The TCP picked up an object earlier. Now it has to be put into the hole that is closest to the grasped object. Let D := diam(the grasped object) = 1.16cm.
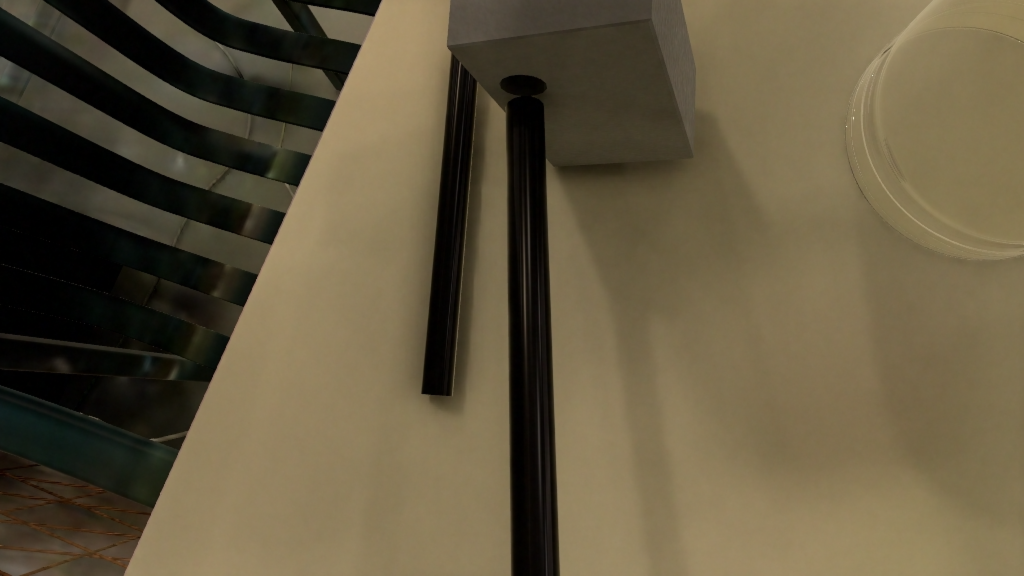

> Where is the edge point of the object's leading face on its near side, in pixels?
(525, 95)
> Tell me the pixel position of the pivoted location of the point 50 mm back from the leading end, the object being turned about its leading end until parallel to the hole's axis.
(514, 272)
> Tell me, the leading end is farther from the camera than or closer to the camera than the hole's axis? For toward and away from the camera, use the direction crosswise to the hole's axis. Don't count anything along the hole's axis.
Farther
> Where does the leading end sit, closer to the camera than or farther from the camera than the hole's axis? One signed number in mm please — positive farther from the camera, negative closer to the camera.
6.4
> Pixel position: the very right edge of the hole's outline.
(547, 87)
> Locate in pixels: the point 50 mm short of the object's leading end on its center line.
(528, 262)
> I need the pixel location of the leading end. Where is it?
(524, 107)
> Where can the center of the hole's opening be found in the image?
(523, 85)
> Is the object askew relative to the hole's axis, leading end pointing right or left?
Left
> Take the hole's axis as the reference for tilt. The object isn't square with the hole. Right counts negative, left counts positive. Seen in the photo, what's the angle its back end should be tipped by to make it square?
4°
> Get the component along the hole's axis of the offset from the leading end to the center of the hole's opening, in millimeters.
3.8 mm
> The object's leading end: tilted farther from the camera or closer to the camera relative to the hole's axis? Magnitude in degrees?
Farther, 12°
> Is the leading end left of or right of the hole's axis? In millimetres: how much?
Right, 0.9 mm
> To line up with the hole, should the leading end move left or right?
Left
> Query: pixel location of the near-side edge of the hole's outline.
(523, 74)
